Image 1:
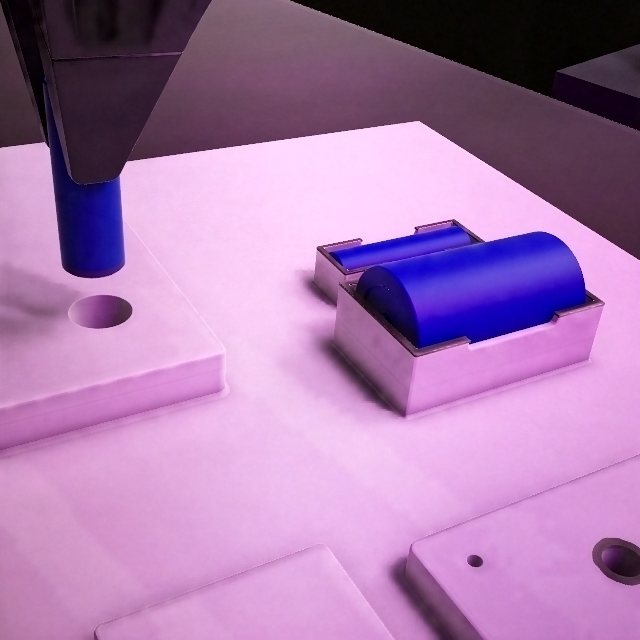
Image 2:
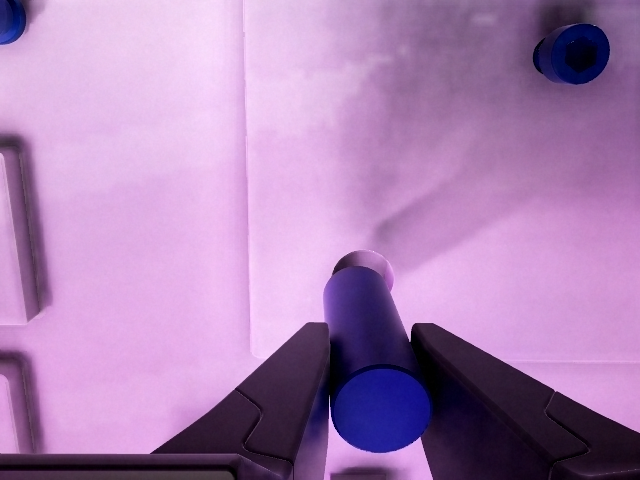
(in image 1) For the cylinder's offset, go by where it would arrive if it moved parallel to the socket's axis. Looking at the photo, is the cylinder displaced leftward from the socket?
Yes

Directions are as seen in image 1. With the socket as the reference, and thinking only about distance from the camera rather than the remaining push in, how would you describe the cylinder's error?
Closer to the camera than the target

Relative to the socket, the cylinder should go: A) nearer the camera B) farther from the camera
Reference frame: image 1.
B
